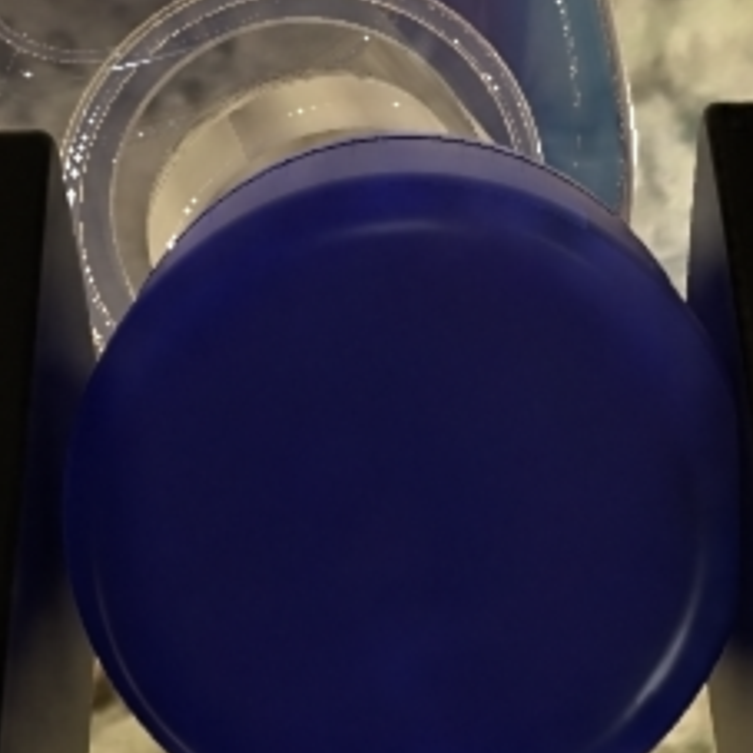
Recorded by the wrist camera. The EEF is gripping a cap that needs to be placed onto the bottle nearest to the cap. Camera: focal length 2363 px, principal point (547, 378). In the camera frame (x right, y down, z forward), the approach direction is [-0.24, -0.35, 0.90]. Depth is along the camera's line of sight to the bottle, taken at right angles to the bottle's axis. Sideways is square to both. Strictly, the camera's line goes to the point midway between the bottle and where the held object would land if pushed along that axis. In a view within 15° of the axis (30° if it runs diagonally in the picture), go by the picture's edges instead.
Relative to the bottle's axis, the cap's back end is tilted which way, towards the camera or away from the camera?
Towards
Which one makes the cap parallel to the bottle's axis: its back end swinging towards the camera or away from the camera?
Away
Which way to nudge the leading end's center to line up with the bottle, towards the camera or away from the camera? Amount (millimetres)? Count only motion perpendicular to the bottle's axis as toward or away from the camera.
0.5 mm away
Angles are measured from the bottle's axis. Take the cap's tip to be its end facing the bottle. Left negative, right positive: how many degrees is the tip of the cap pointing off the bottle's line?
5°
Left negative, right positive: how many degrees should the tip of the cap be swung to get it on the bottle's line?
-5°
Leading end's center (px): (410, 428)
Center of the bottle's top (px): (353, 303)
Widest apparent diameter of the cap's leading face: 594 px
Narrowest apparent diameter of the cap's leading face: 579 px
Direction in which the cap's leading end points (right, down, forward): [-0.06, -0.17, 0.98]
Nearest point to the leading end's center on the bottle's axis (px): (420, 432)
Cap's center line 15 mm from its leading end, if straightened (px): (472, 548)
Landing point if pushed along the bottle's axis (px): (343, 299)
